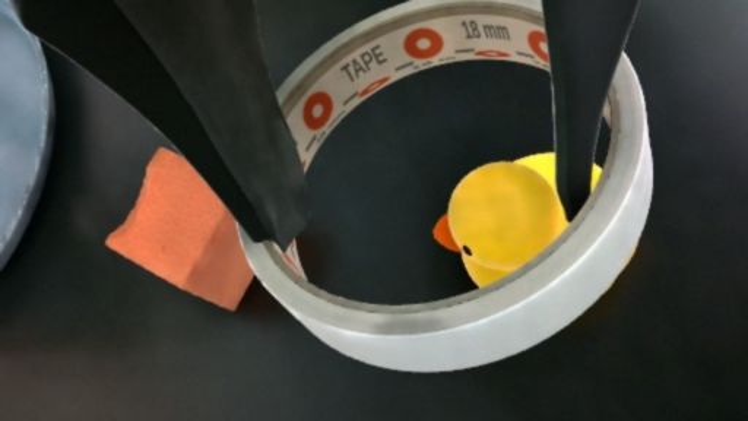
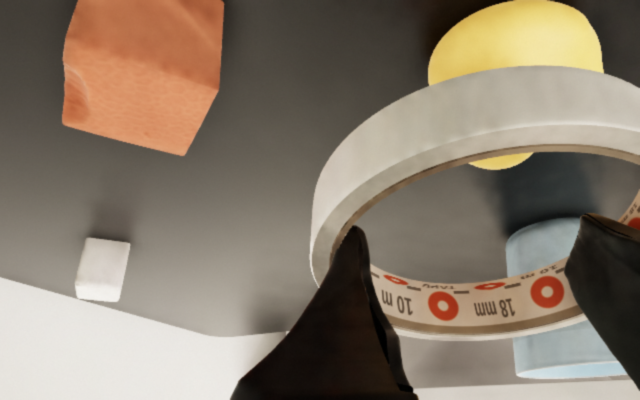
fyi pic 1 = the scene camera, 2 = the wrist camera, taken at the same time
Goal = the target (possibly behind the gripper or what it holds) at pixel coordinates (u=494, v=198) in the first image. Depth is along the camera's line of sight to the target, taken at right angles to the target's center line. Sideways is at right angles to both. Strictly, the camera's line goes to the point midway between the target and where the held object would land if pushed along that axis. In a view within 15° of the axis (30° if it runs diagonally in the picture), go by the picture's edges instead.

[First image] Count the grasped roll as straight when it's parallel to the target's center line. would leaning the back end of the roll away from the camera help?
no
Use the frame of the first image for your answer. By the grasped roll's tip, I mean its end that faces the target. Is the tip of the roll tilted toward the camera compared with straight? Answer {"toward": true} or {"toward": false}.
{"toward": true}
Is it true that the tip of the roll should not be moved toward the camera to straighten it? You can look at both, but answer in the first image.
Yes
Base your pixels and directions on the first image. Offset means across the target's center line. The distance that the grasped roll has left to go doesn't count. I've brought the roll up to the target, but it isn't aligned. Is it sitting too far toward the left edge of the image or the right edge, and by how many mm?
The left edge, 8.7 mm
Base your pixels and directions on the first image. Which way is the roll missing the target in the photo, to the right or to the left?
It's missing it to the left.
